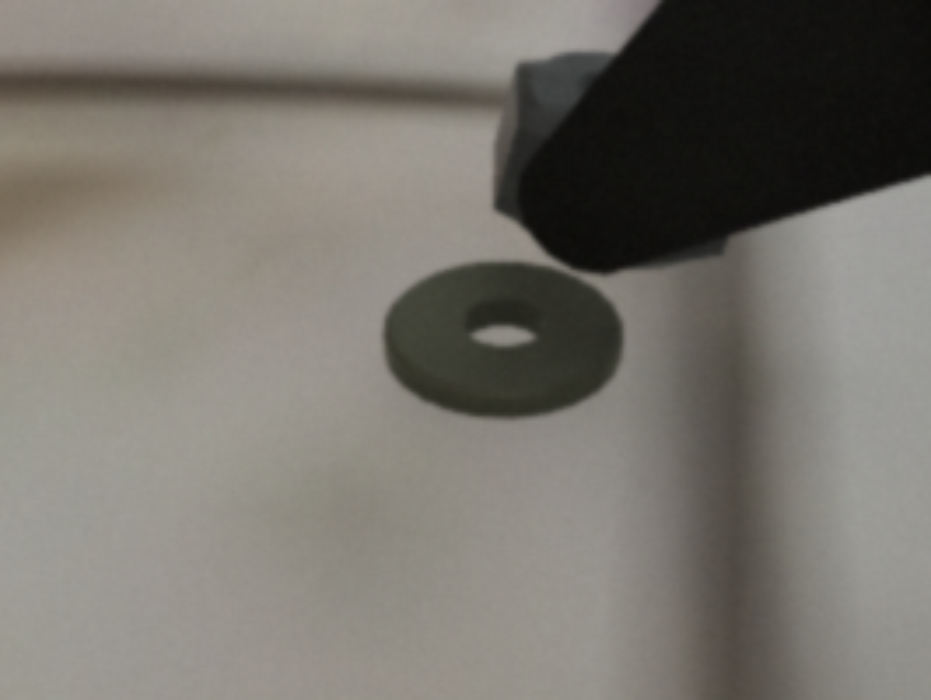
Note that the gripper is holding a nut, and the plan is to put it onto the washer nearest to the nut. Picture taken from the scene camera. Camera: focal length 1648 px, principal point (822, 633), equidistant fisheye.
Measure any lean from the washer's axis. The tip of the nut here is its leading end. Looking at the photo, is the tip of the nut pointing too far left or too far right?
It's pointing too far left.
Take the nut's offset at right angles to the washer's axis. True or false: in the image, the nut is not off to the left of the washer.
True
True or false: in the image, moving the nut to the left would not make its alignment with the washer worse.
True
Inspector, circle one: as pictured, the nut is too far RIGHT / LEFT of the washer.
Right
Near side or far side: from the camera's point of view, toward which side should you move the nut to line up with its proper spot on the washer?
Near side
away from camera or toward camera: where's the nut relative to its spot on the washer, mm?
away from camera, 3.5 mm
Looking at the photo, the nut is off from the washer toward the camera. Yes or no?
No
